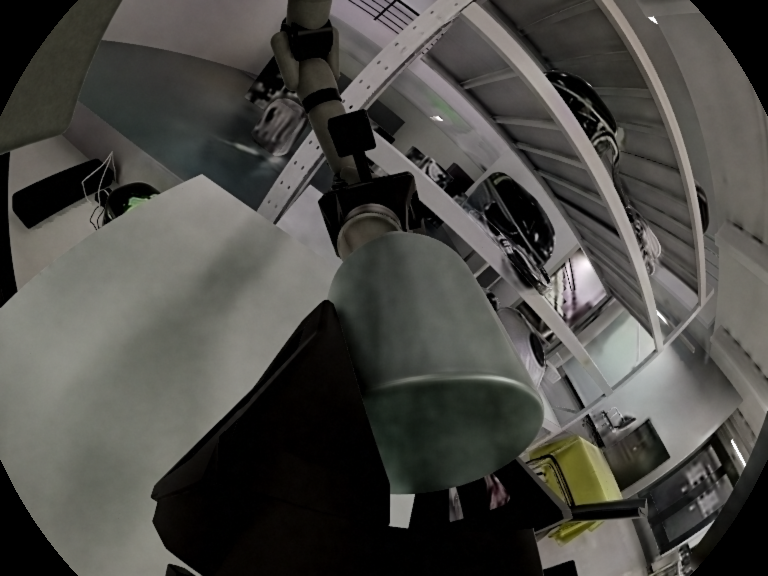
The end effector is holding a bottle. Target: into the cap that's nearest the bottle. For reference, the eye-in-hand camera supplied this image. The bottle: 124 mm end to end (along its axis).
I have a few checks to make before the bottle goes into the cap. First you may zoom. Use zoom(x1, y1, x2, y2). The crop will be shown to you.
zoom(170, 120, 590, 540)
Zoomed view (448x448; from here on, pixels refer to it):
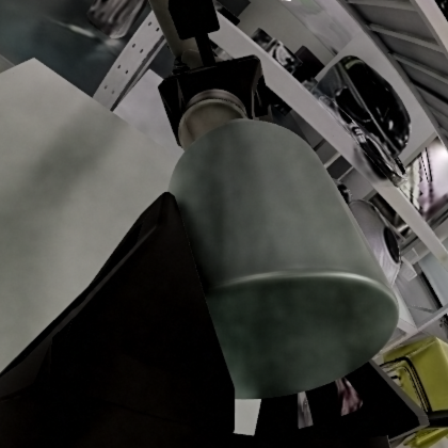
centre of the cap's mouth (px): [214, 133]
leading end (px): [241, 152]
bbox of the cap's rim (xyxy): [181, 102, 247, 163]
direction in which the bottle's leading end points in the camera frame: [-0.03, -0.51, 0.86]
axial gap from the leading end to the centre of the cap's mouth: 40 mm
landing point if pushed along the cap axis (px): [238, 126]
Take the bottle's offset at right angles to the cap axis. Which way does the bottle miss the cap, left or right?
right
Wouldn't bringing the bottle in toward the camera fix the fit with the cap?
No
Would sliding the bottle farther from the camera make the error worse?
No
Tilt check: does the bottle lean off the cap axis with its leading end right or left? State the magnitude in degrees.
1 deg left
